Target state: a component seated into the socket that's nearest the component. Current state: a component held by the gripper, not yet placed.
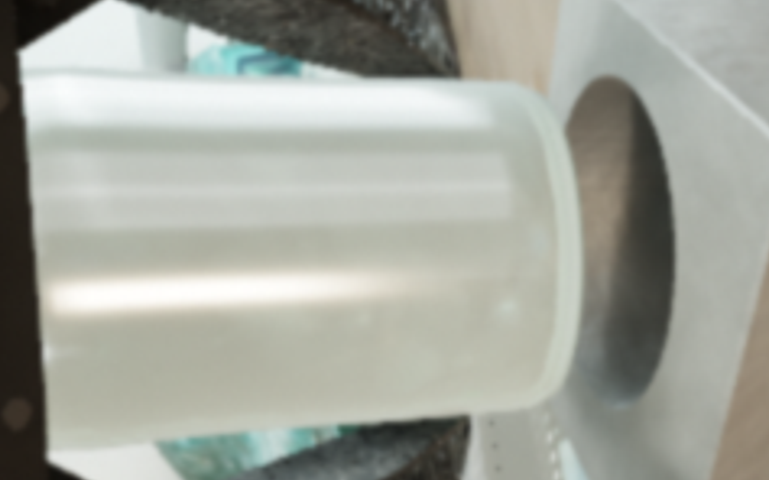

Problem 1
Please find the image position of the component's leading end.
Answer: [547, 246]
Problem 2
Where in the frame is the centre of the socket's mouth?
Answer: [604, 243]
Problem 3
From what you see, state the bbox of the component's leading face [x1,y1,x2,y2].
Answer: [516, 100, 588, 389]
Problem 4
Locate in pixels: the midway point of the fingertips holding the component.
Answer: [456, 248]
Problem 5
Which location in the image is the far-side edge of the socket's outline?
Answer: [552, 245]
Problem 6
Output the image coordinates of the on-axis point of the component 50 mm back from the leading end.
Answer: [281, 254]
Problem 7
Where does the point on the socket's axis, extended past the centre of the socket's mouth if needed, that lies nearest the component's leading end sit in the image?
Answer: [563, 244]
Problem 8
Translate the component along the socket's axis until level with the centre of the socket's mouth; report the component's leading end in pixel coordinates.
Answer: [587, 245]
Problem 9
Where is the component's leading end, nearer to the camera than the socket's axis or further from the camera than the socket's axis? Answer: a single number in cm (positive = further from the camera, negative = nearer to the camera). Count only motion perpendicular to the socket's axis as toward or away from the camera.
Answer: +1.0
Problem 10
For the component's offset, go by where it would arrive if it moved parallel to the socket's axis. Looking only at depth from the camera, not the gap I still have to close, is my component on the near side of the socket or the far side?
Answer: It's on the far side.
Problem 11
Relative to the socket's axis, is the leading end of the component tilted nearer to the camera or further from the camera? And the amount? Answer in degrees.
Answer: Nearer, 4 degrees
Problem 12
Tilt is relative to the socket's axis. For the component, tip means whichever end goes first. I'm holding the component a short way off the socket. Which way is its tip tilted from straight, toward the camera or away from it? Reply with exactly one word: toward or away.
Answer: toward
